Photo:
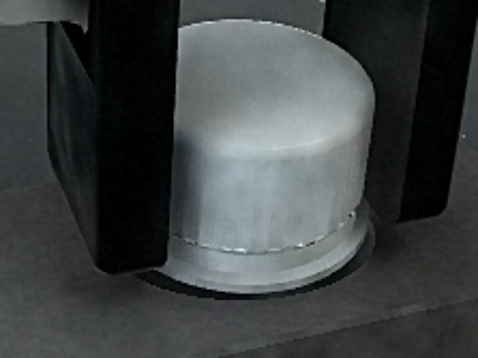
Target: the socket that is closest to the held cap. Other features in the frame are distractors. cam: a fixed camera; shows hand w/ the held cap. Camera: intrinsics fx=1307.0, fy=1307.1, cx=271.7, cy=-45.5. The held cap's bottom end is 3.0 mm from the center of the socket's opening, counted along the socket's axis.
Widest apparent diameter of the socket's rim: 269 px
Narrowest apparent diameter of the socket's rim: 123 px
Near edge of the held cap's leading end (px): (236,296)
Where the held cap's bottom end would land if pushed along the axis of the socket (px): (239,235)
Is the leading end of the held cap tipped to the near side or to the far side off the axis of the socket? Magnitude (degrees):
12° to the far side
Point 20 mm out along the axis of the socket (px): (242,54)
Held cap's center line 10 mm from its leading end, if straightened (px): (239,121)
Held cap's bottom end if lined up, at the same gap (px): (241,206)
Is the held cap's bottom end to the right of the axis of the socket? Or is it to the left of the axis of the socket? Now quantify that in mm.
0.3 mm left
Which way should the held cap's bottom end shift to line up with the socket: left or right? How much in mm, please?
0.3 mm right
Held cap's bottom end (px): (239,209)
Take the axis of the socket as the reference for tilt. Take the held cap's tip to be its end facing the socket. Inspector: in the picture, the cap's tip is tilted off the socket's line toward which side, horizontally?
Left
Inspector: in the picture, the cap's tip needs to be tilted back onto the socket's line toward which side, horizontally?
Right
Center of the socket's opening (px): (241,232)
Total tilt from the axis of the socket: 12°
